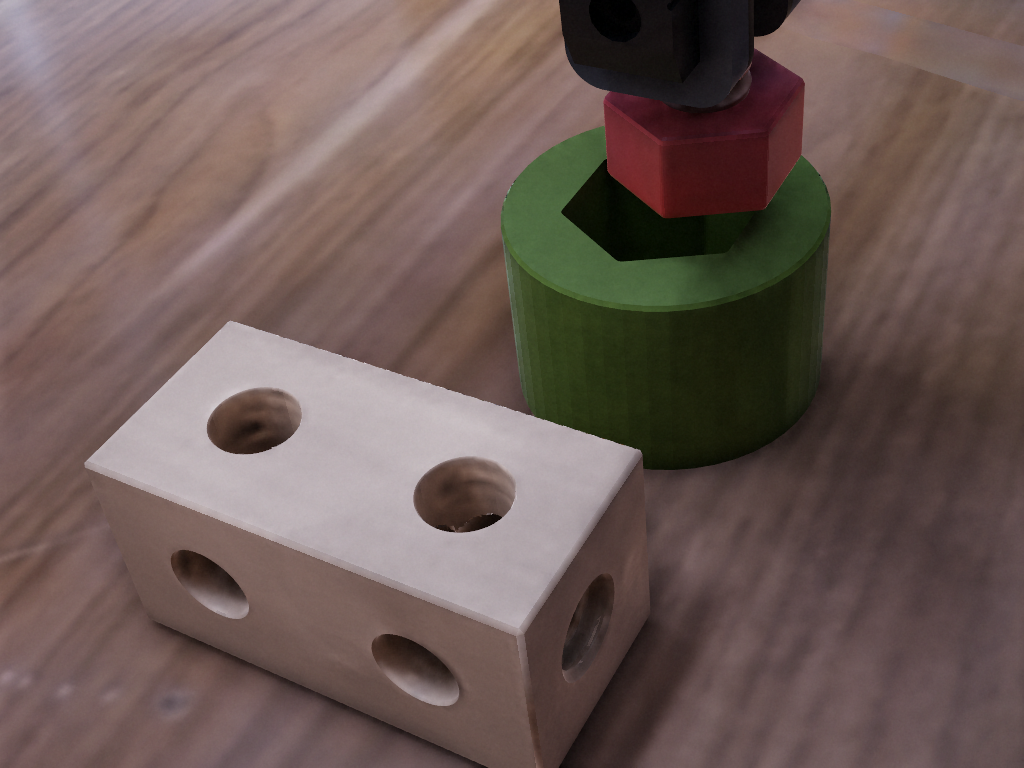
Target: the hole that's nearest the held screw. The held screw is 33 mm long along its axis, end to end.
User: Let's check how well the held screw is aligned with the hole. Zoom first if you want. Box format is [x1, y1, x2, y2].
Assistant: [440, 0, 920, 480]
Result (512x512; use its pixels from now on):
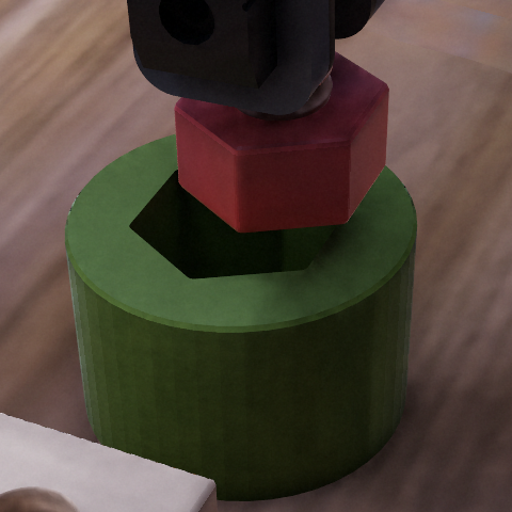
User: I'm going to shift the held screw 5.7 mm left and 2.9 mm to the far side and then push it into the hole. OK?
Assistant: Yes. It's already straight, so go ahead.
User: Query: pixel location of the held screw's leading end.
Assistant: x=281, y=177
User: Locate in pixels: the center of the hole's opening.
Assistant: x=238, y=217
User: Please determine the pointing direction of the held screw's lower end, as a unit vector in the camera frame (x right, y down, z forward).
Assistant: [0.10, 0.73, 0.68]
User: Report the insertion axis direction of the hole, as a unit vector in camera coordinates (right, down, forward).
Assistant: [0.10, 0.74, 0.67]
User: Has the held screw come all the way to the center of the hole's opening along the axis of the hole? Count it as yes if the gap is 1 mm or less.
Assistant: No
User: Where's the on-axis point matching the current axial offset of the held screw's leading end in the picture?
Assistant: x=236, y=166
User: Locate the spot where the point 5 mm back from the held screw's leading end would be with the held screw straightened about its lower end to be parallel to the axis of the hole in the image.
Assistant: x=281, y=143
